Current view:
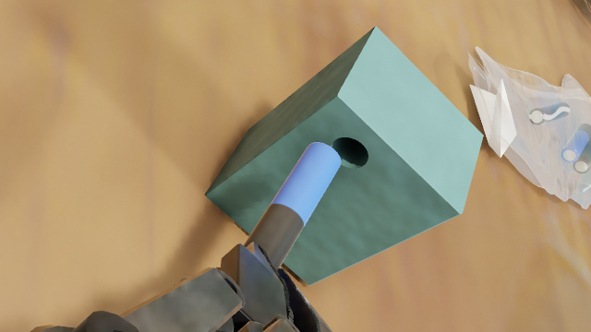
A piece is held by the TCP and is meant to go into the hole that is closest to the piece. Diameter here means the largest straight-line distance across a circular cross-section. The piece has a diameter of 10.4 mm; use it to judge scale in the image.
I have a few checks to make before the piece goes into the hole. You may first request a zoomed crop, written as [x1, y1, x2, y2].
[220, 60, 400, 240]
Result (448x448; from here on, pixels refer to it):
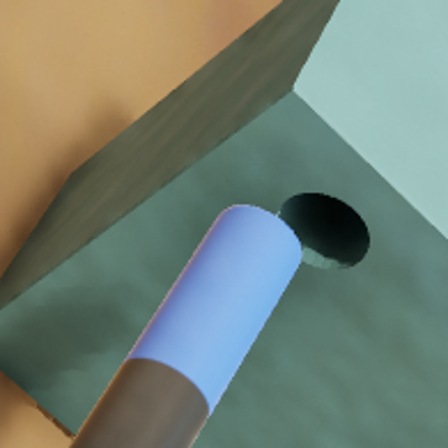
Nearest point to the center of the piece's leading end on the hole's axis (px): (301, 275)
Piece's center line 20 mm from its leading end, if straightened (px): (201, 352)
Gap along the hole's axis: 7.9 mm
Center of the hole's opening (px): (322, 231)

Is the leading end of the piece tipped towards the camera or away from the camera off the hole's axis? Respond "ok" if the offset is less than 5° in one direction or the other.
Towards

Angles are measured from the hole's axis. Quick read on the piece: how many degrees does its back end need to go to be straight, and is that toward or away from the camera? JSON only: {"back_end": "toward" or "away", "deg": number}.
{"back_end": "toward", "deg": 8}

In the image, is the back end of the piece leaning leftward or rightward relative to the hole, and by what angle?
Leftward, 4°

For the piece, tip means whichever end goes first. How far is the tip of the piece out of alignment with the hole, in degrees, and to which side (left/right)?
4 degrees, right
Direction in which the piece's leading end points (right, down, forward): [0.45, -0.69, 0.57]
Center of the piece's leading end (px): (264, 231)

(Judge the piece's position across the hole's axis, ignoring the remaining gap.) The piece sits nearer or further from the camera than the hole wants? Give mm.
Nearer, 3.7 mm.
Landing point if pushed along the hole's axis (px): (286, 188)
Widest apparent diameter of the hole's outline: 98 px
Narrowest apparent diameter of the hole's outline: 71 px
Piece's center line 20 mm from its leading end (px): (183, 361)
